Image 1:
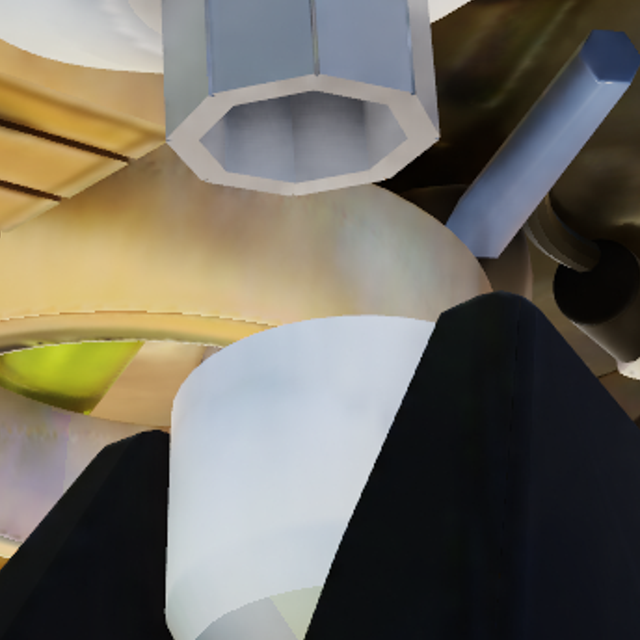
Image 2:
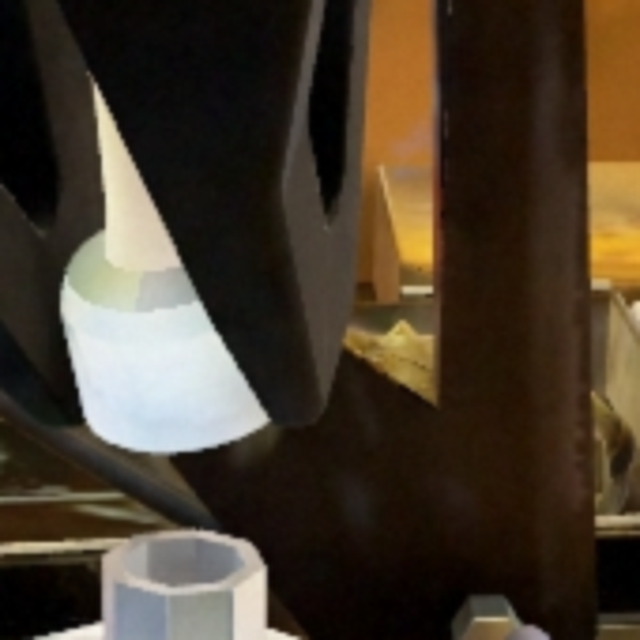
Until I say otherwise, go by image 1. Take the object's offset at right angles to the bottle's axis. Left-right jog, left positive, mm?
1.6 mm

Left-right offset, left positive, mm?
-1.6 mm

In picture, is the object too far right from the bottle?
Yes

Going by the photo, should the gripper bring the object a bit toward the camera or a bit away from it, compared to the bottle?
A bit toward the camera, 2.3 mm.

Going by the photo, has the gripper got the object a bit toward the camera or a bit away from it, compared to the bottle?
A bit away from the camera, 2.3 mm.

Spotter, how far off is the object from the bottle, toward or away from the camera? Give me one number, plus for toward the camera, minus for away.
-2.3 mm

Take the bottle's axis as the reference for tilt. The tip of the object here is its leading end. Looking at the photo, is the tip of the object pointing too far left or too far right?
It's pointing too far right.

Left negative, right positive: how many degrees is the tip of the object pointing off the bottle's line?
2°

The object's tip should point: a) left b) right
a

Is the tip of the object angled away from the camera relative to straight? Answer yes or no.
yes

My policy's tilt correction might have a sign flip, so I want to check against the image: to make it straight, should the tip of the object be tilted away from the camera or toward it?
The tip should be tilted toward the camera.
